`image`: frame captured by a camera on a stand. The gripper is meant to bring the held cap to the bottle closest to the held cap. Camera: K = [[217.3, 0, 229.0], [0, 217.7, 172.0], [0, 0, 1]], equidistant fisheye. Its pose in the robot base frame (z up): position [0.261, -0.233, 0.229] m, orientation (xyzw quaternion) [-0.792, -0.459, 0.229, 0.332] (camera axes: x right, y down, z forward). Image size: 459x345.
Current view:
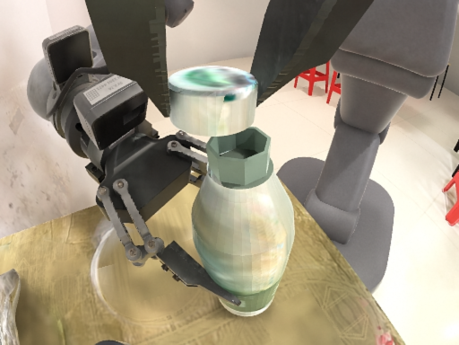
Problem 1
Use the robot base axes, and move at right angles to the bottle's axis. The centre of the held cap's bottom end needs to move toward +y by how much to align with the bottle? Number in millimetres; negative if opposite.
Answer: 7.5

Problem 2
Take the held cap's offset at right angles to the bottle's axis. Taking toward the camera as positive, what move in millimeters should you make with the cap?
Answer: 1.4 mm

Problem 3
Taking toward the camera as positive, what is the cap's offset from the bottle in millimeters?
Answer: -1.4 mm

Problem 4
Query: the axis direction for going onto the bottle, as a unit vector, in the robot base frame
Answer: [0.00, 0.00, -1.00]

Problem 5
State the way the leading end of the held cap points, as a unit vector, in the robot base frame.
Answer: [-0.04, -0.09, -0.99]

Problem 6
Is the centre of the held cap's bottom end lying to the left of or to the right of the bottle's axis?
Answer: left

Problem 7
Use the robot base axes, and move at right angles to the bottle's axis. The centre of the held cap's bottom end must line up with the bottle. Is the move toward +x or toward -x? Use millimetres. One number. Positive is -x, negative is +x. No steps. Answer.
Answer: -5.2

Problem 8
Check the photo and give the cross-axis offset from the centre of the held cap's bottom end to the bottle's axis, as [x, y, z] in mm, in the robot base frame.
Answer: [5.2, 7.5, 0.0]

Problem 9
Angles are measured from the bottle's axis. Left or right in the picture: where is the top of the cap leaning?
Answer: Right
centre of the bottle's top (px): [238, 141]
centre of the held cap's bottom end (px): [212, 114]
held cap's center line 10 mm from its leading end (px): [212, 88]
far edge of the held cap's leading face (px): [212, 98]
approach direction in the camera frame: [0.06, 0.74, 0.67]
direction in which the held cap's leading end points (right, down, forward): [-0.04, 0.74, 0.67]
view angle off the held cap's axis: 63°
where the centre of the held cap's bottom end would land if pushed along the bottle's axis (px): [215, 140]
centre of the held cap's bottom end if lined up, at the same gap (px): [237, 114]
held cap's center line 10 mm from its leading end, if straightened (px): [209, 88]
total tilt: 6°
